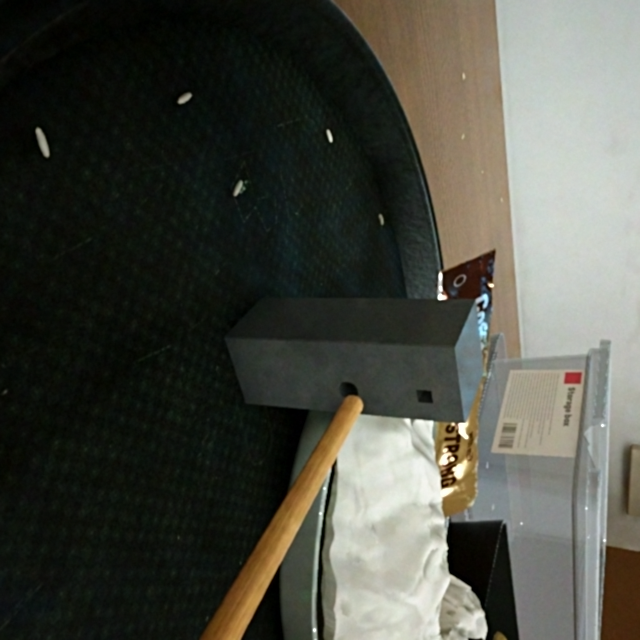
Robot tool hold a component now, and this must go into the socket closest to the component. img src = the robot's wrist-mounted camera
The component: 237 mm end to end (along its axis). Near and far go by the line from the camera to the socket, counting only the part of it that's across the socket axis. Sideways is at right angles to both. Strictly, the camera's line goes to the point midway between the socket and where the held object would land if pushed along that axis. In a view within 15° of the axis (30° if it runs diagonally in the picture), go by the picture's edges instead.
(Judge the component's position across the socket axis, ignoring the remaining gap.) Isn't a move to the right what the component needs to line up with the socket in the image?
No
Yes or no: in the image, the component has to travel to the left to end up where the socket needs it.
Yes
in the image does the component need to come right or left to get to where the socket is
left
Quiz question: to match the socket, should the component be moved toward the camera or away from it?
Away from it
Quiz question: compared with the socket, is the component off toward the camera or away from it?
Toward it
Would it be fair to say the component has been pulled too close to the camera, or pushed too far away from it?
pulled
